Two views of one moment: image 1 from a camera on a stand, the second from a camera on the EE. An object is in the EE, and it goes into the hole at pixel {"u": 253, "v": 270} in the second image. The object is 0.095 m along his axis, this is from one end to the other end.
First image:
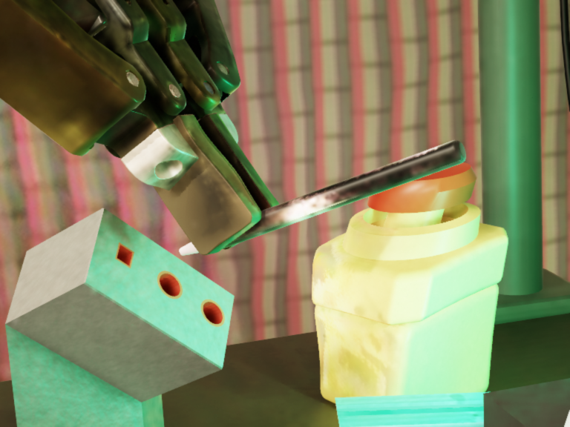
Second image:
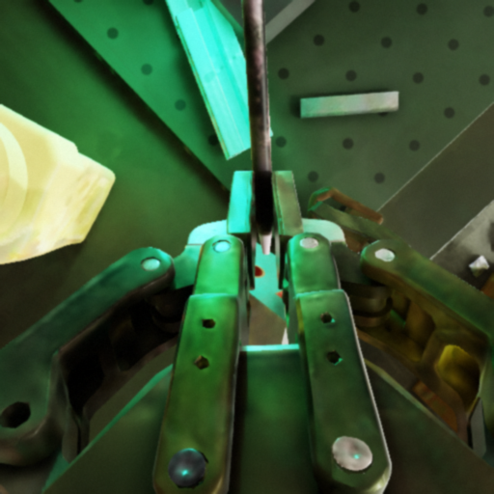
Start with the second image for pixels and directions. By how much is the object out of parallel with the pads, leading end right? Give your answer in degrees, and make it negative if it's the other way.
0
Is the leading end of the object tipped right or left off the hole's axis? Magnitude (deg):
right, 12 degrees
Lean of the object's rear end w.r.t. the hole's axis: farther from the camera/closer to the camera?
farther
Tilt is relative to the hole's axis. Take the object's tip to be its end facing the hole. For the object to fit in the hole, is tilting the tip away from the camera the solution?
Yes
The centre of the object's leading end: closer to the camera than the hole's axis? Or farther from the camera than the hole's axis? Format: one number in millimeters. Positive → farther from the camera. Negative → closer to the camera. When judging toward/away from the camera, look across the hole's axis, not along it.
-7
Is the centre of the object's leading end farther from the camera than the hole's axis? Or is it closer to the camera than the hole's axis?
closer
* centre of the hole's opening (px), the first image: x=169, y=284
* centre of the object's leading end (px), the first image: x=181, y=252
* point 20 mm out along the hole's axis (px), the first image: x=213, y=263
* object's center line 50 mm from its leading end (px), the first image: x=322, y=201
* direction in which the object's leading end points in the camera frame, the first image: [-0.86, 0.31, 0.41]
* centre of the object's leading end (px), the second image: x=266, y=254
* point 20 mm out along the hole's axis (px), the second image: x=260, y=226
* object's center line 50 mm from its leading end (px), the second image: x=258, y=116
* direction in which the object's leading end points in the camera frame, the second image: [0.06, 0.91, 0.40]
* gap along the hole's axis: 13 mm
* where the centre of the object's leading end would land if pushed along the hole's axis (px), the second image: x=260, y=282
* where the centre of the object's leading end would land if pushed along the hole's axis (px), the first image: x=153, y=266
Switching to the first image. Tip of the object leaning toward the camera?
Yes
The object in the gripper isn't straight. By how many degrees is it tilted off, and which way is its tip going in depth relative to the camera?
12°, tip toward the camera
